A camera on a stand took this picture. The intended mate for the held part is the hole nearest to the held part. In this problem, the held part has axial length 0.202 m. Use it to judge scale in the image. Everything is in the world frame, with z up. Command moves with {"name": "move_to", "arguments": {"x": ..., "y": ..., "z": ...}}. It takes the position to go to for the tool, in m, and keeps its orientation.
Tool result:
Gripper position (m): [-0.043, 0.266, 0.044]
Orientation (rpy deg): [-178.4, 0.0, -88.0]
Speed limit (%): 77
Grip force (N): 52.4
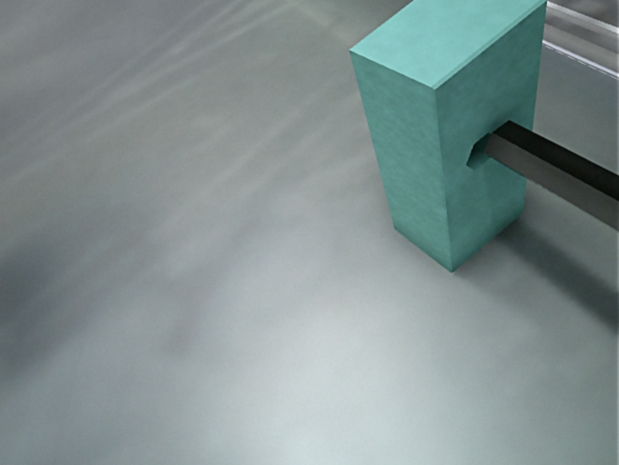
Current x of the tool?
-0.043
